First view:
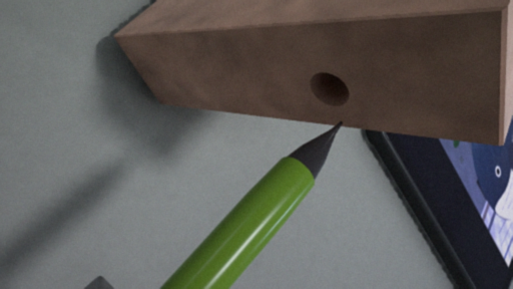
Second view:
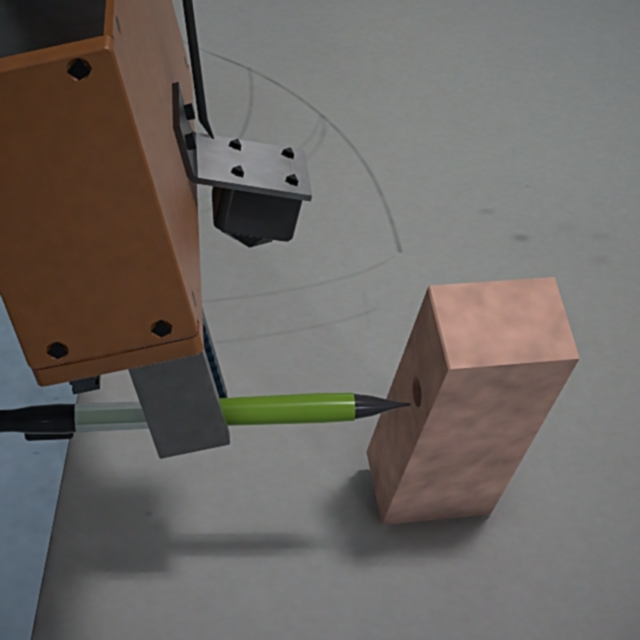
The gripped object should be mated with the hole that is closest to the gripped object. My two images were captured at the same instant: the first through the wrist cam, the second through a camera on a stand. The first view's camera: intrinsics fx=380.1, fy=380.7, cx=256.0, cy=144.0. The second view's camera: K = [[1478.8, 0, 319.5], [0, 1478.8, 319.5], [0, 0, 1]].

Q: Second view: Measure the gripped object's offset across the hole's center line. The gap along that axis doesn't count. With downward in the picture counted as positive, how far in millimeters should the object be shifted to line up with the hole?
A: -3.9 mm
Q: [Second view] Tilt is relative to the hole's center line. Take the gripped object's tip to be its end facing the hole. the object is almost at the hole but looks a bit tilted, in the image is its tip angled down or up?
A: its tip is angled down.
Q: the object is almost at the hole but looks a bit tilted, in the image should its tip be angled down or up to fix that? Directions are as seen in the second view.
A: its tip should be angled up.
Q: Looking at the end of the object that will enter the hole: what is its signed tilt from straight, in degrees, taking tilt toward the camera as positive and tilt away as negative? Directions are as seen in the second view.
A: 7.3°
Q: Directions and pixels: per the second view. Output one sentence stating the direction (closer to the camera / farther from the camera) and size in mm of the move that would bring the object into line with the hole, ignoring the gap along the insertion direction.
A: Move it 6.2 mm farther from the camera.
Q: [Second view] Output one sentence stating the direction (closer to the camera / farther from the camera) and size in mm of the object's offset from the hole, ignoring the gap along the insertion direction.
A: The object is 6.2 mm closer to the camera.
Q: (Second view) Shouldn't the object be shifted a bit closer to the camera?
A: No
